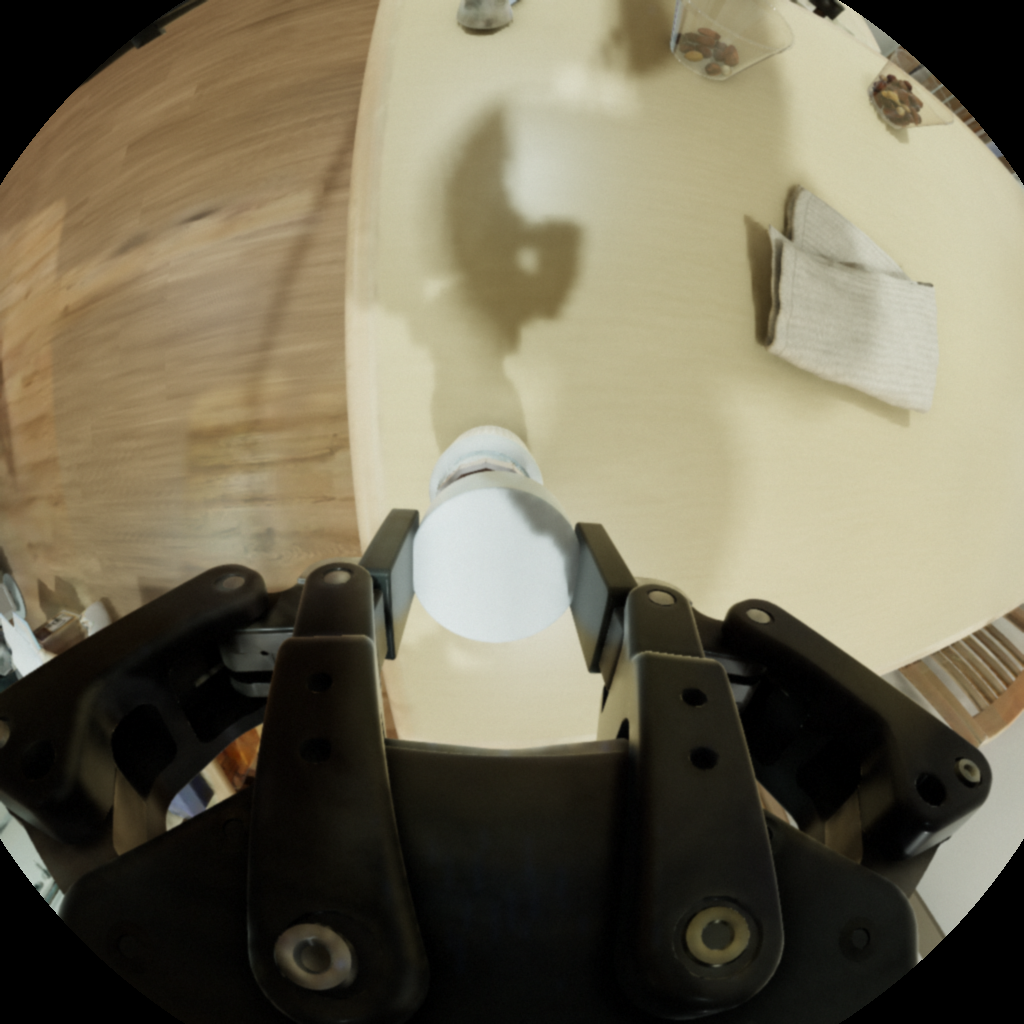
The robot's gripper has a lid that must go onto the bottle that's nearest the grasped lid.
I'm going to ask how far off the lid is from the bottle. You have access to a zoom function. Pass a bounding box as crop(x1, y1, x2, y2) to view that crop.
crop(340, 390, 600, 650)
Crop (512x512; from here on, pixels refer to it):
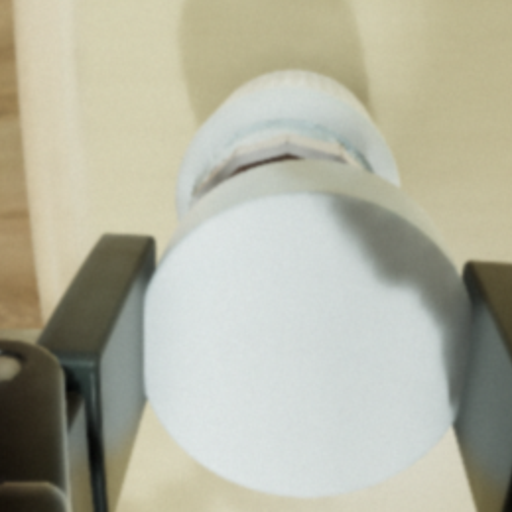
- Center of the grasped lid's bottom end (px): [307, 307]
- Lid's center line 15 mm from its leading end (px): [306, 353]
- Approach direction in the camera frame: [-0.04, -0.27, 0.96]
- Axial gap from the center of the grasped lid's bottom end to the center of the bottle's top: 0.0307 m
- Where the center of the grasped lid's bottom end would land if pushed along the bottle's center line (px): [306, 247]
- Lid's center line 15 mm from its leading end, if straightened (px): [307, 348]
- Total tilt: 3 degrees
